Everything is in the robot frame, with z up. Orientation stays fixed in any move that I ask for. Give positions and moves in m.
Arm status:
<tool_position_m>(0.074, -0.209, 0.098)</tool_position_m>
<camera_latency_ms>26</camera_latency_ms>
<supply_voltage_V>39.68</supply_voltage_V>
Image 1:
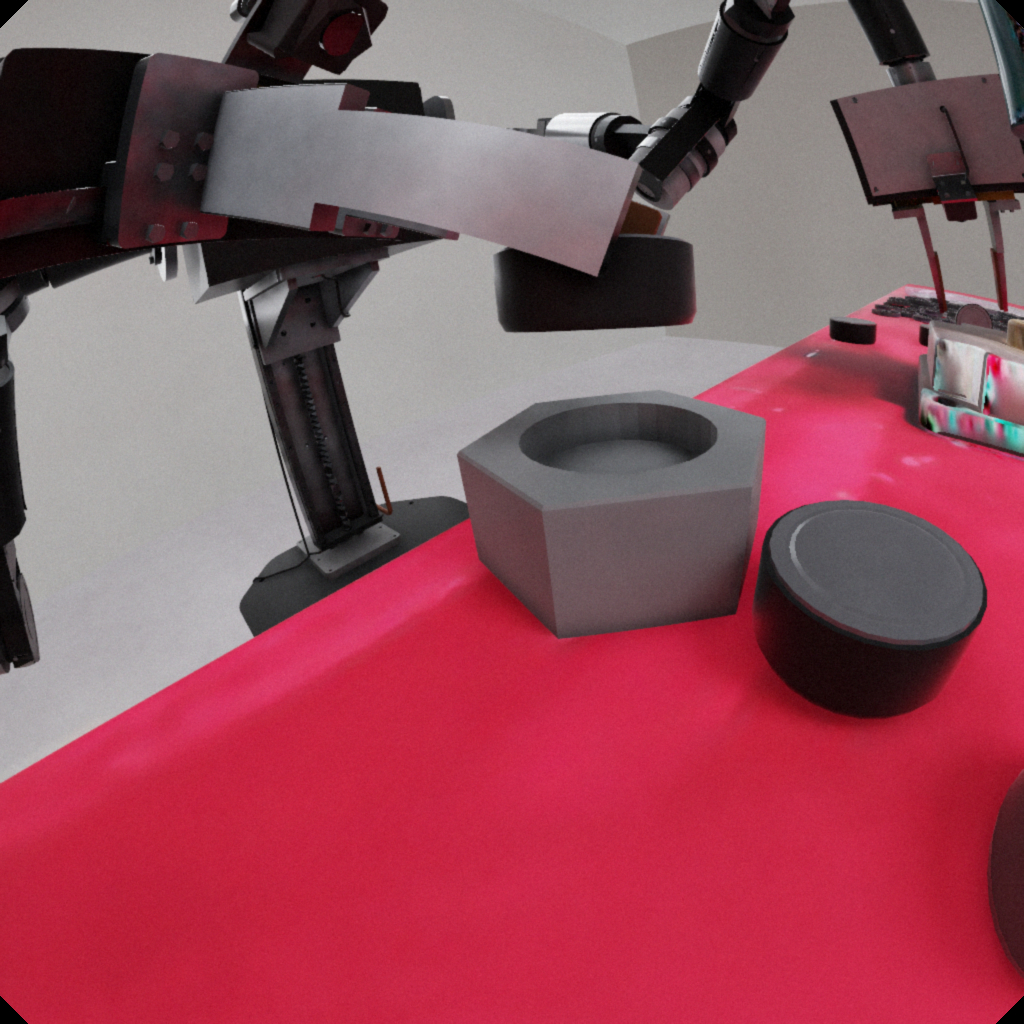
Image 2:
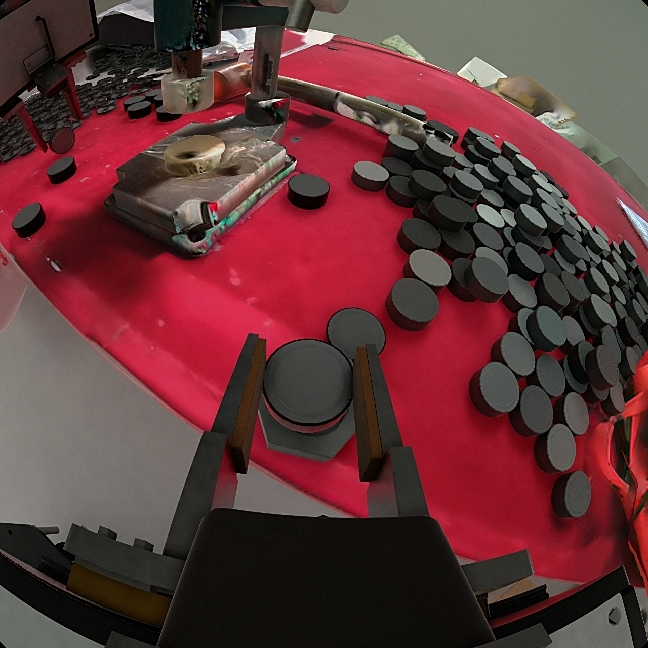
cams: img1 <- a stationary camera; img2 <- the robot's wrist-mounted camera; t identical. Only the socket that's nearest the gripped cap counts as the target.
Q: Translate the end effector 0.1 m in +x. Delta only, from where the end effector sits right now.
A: (0.100, 0.000, 0.000)
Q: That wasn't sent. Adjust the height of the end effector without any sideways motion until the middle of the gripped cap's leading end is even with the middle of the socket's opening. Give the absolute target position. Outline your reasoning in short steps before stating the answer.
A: Now at (0.074, -0.209, 0.098)
Move by (0.000, 0.000, -0.019)
x: 0.074 + 0.000 = 0.074
y: -0.209 + 0.000 = -0.209
z: 0.098 - 0.019 = 0.079
Answer: (0.074, -0.209, 0.079)
